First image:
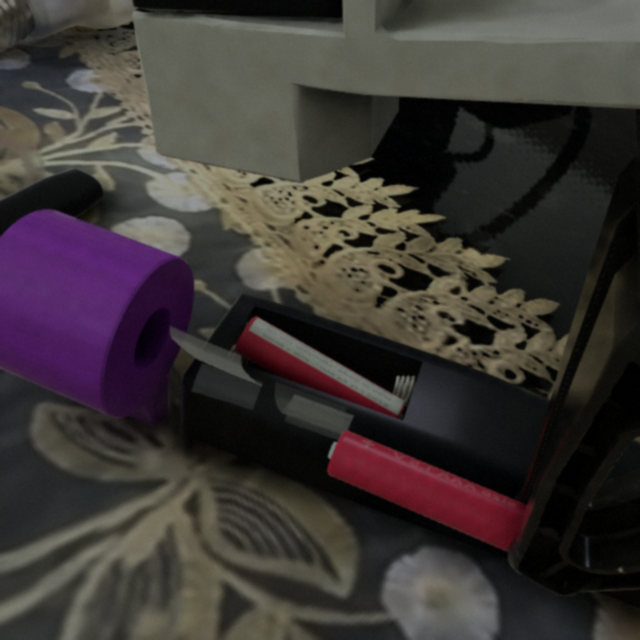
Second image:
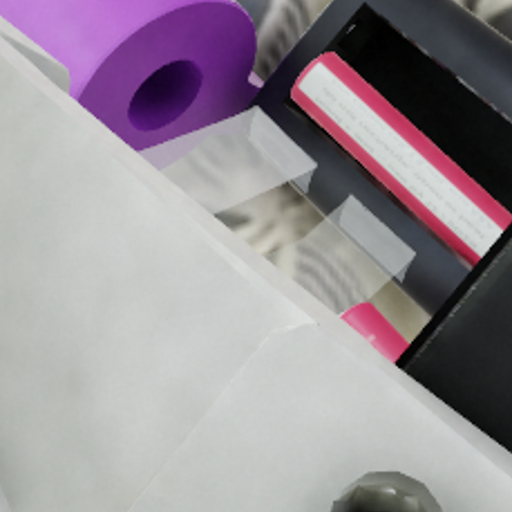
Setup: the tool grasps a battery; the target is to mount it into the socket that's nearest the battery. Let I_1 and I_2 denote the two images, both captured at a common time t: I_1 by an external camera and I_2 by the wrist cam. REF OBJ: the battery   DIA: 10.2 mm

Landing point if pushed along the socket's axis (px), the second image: [167, 126]
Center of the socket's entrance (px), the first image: [152, 338]
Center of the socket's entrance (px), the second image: [165, 96]
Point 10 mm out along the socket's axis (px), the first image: [191, 354]
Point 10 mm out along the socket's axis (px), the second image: [199, 134]
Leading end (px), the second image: [340, 318]
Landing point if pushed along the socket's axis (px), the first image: [141, 371]
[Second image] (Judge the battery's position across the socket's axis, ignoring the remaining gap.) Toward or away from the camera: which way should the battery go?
Toward the camera
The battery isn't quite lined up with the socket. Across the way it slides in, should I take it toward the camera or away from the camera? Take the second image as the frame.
toward
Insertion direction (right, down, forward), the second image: [-0.69, -0.64, 0.34]
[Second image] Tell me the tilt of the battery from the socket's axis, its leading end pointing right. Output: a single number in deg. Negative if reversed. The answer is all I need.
0
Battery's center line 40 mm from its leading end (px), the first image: [509, 525]
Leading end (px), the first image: [331, 449]
